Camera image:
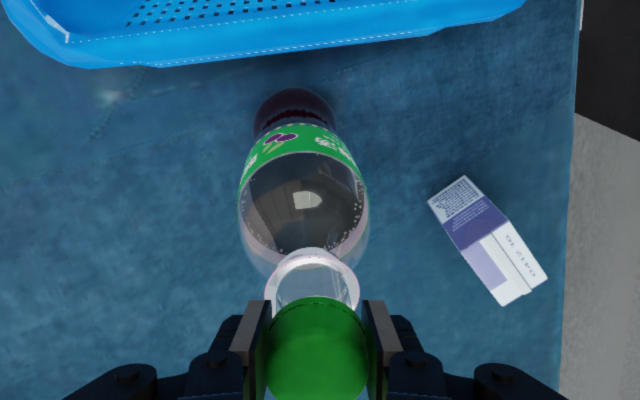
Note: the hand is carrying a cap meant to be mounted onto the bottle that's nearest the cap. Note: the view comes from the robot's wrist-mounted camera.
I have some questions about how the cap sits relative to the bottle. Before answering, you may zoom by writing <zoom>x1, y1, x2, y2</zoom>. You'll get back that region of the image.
<zoom>240, 240, 390, 390</zoom>
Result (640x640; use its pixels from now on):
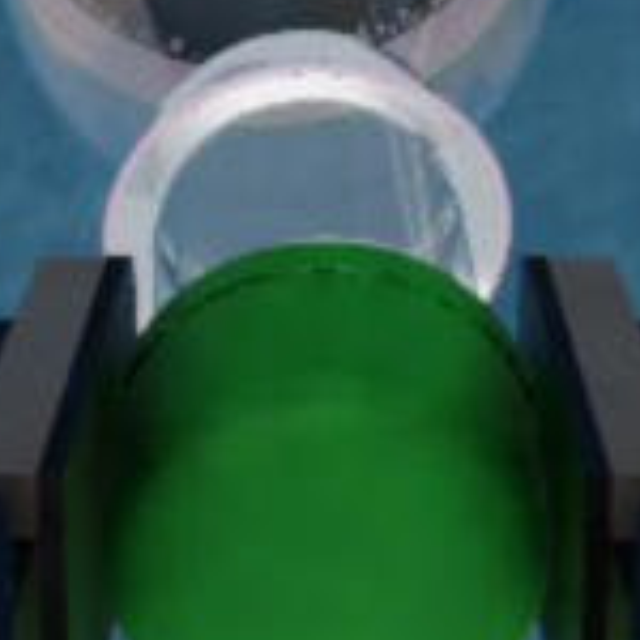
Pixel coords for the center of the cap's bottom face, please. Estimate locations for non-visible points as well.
(325, 420)
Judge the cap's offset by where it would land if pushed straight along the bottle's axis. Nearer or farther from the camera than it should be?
farther
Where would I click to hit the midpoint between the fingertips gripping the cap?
(327, 412)
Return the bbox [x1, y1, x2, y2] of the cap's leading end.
[117, 239, 534, 589]
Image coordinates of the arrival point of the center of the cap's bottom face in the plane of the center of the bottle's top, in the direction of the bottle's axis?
(323, 402)
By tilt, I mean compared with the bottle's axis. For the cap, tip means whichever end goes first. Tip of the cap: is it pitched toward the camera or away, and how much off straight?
Away, 5°
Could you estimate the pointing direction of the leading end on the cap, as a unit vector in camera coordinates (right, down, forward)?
[-0.01, -0.34, 0.94]
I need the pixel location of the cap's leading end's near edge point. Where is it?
(307, 239)
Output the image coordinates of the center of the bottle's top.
(323, 375)
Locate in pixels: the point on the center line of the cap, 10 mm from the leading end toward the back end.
(325, 510)
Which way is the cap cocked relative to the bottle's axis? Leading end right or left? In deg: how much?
3 degrees right
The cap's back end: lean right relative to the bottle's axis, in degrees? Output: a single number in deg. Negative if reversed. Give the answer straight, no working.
-3
